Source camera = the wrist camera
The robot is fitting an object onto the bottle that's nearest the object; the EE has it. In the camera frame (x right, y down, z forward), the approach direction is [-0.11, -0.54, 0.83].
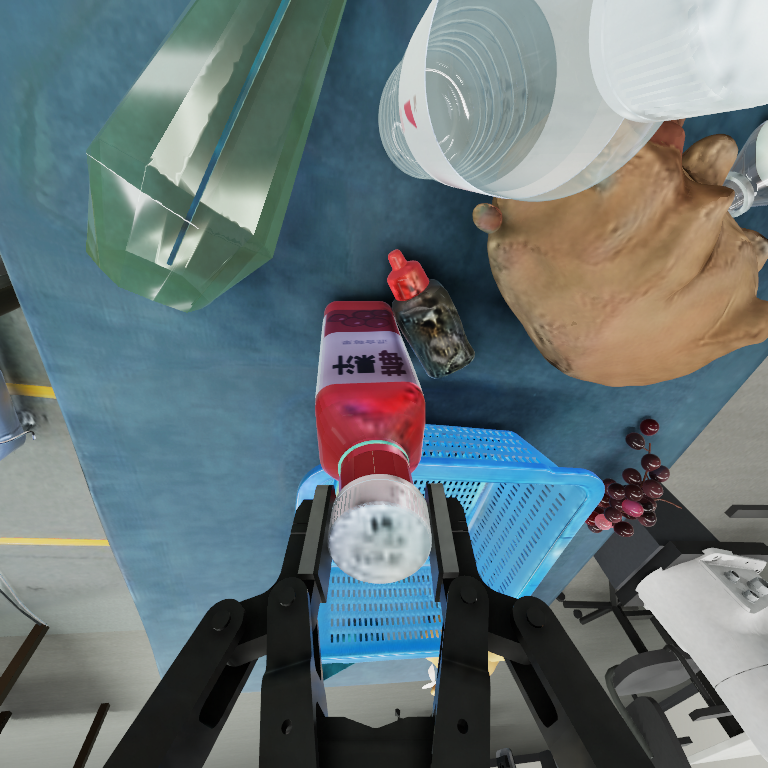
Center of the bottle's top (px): [377, 499]
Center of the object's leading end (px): [380, 514]
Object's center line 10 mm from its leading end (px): [379, 532]
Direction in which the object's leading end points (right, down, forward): [0.00, -0.34, 0.94]
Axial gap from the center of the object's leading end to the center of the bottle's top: 9.5 mm
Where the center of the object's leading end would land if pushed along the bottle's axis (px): [377, 496]
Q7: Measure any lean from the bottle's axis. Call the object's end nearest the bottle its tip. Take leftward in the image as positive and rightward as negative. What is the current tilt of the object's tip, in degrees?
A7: -5.0°
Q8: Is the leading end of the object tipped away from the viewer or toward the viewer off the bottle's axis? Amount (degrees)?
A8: 13.8° away
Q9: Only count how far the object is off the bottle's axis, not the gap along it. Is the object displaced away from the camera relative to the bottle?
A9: No
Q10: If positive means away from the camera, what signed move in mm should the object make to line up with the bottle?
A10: +2.2 mm
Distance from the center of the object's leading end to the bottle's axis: 2.2 mm
